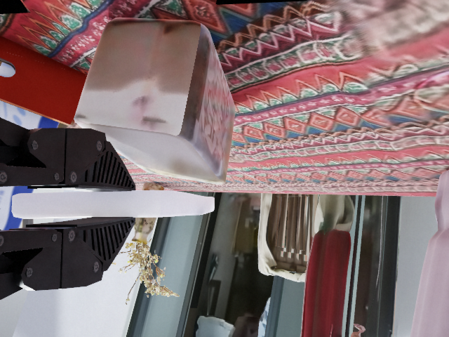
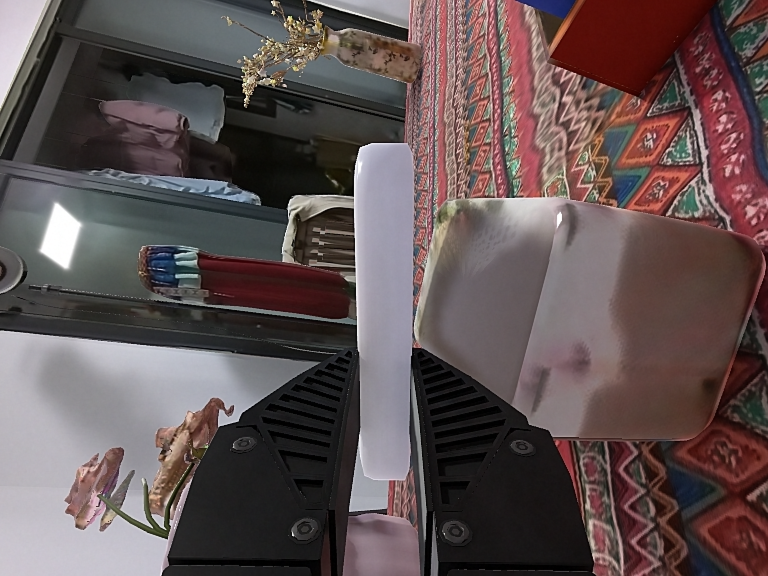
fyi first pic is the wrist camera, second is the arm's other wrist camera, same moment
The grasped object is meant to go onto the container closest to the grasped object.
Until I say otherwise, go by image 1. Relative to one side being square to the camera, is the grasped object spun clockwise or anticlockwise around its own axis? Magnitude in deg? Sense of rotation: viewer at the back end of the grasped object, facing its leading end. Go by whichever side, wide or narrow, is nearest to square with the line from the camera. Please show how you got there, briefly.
Across its leading end, its midline runs from (79, 195) to (182, 192)
Square to the camera, that would run from (70, 194) to (183, 193)
So it's rolled about 25° anticlockwise
Final answer: Anticlockwise, 25 deg
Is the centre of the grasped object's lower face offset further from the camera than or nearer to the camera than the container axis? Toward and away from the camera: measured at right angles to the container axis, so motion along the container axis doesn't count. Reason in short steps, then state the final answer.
Image 1: leading end at (129, 193), container at (161, 158)
Image 2: leading end at (403, 259), container at (464, 290)
Let g be the gap along the axis, d the offset away from image 1's camera, and s the offset to the right in image 1
s ≈ -19.3 mm
In image 1 it looks 38.4 mm out along the axis: 0.97 g + 0.25 d + 0.01 s = 38.4
In image 2 it looks -11.0 mm across the axis (down is positive): -0.6 d + 0.8 s = -11.0
Solving: g = 41.7 mm, d = -7.4 mm
Final answer: Nearer
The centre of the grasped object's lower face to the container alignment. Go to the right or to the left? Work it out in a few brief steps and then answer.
Leading end at (129, 193), container at (161, 158)
Gap along the axis ≈ 41.7 mm
Pushed straight on, it lands at (142, 151)
Its miss has a component of 20.6 px to the left
Scale that way ≈ 1.07 px/mm
Offset = 20.6 / 1.07 = 19.3 mm
Final answer: Right
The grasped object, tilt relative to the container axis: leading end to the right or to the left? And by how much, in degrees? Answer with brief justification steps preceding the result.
Leading end at (129, 193)
20 mm back along its center line: (129, 216)
If it were straight, that would be at (123, 215)
The difference has a component of 6.0 px to the right
At about 1.15 px/mm, that's 6.0 / 1.15 = 5.2 mm
Its back end leans asin(5.2 / 20) = 15° that way, so its leading end points to the left
Final answer: Left, 15 deg
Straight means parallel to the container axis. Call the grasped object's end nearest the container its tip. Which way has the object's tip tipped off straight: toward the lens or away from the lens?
Toward the lens, by 5°.
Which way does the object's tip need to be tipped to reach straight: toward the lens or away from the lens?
Away from the lens, by 5°.
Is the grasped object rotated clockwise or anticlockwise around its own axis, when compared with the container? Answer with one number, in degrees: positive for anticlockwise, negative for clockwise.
-4
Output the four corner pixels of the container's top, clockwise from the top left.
(67, 118), (185, 132), (226, 186), (147, 173)
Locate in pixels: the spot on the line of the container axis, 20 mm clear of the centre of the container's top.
(156, 178)
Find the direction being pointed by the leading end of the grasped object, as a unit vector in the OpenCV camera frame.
[-0.02, -0.99, 0.11]
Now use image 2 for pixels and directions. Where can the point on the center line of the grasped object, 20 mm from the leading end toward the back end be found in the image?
(363, 259)
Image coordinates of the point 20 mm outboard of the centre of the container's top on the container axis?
(430, 285)
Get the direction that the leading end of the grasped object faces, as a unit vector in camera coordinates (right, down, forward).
[1.00, -0.01, 0.00]
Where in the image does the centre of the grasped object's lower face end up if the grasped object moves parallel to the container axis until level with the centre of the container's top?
(481, 271)
